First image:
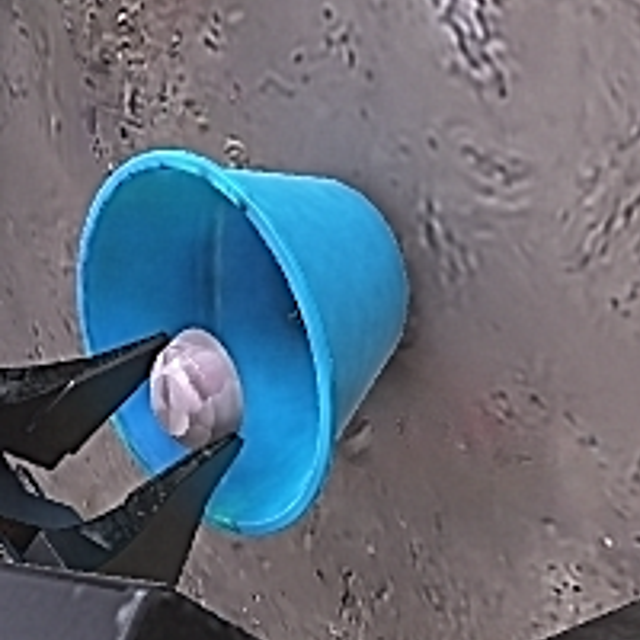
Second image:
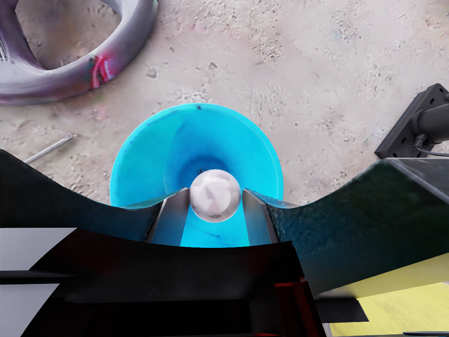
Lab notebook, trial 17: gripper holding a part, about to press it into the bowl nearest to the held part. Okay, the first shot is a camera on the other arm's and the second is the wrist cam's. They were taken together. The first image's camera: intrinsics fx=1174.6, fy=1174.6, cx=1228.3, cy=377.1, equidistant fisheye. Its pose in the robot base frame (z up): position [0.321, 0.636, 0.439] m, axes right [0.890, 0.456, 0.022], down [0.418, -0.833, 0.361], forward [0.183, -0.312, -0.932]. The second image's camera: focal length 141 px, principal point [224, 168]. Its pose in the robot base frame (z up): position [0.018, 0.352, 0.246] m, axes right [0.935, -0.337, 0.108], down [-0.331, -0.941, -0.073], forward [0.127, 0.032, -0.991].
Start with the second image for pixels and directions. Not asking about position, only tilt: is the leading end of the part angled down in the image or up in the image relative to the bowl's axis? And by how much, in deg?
Down, 2°
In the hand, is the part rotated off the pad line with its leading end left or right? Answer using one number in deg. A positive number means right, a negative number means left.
0
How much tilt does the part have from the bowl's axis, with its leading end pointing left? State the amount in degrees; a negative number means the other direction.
-4
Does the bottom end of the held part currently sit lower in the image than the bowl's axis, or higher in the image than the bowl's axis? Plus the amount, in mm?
Lower, 9.8 mm
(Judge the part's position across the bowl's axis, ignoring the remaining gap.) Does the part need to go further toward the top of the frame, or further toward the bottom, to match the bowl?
Further toward the top
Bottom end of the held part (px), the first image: [205, 388]
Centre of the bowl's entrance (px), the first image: [213, 341]
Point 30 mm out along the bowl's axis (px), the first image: [166, 367]
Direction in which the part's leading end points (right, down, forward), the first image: [-0.01, -0.29, 0.96]
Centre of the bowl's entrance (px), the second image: [202, 184]
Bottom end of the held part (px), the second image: [215, 195]
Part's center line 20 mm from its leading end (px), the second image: [214, 197]
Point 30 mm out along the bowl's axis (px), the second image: [201, 186]
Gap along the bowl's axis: 12.9 mm
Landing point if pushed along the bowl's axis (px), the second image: [214, 194]
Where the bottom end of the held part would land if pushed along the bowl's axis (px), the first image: [224, 377]
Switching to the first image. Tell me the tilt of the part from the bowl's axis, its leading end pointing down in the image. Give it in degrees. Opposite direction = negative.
4
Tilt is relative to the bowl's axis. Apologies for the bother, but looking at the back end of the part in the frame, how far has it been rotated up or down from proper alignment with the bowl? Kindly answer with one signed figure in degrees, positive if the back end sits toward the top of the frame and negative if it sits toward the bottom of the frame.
+4°
